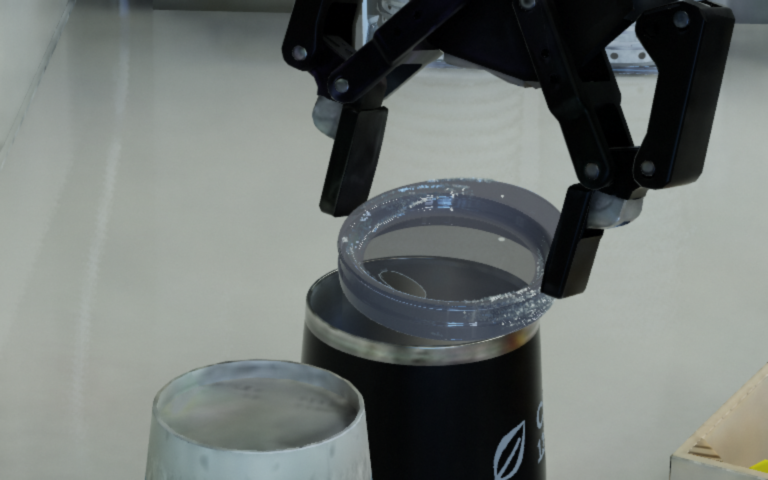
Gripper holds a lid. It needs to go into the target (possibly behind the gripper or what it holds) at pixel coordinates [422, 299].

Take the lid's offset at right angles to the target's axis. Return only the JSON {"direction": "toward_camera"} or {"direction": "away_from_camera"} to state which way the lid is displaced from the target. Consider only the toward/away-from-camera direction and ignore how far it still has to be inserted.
{"direction": "toward_camera"}
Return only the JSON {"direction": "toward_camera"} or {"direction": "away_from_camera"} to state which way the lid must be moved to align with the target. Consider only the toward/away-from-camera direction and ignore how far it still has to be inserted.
{"direction": "away_from_camera"}
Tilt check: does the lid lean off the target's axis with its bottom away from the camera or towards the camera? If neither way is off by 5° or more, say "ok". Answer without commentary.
Away
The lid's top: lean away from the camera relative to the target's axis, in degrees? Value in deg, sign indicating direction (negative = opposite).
-10.2
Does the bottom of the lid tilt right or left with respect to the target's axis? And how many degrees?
Left, 1.5°
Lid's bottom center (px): (449, 281)
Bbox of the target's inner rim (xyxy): [309, 257, 533, 346]
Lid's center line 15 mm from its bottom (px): (452, 243)
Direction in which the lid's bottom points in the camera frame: [-0.04, 0.85, 0.53]
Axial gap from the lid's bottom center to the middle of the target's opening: 8.5 mm
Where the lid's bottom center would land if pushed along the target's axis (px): (448, 305)
